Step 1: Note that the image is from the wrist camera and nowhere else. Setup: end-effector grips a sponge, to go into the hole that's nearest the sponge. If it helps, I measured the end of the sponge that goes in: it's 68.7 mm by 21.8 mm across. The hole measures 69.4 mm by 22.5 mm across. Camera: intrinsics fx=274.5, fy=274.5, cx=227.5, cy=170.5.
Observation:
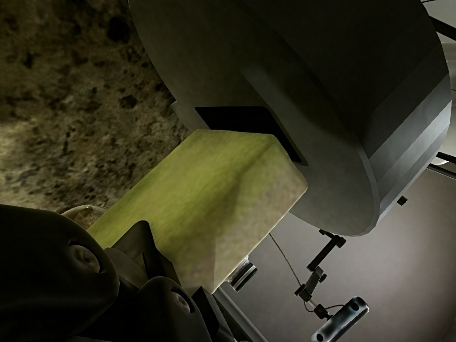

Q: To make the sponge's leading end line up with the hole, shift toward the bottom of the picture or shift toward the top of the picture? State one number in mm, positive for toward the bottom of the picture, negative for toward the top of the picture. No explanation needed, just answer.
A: -7.7

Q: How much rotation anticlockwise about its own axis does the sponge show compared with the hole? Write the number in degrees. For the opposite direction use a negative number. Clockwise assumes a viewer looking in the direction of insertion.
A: 1

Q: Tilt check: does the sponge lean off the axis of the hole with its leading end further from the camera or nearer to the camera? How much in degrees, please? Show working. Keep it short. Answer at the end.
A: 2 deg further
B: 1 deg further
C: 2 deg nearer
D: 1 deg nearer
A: If it were straight, the sponge would be seen about 75° from end-on
It's seen about 73° from end-on
Its back end leans 75 - 73 = 2° nearer to the camera, so its leading end points further from the camera
Answer: A

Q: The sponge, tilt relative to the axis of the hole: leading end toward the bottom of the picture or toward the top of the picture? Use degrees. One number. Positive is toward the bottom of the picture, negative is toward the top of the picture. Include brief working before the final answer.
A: Leading end at [242, 148]
30 mm back along its center line: [187, 202]
If it were straight, that would be at [186, 201]
The difference has a component of 0.8 px toward the bottom of the picture
At about 2.64 px/mm, that's 0.8 / 2.64 = 0.3 mm
Its back end leans asin(0.3 / 30) = 1° that way, so its leading end points toward the top of the picture
Answer: -1

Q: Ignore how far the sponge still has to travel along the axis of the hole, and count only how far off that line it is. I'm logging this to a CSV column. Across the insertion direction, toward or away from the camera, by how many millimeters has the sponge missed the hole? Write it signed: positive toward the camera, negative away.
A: 2.3
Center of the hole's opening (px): [235, 128]
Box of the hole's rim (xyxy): [193, 105, 303, 163]
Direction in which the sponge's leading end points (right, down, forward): [0.70, -0.69, 0.20]
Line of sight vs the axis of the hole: 73 deg
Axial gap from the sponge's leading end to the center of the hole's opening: 4.2 mm
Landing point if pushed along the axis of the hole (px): [249, 141]
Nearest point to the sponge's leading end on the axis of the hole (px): [228, 135]
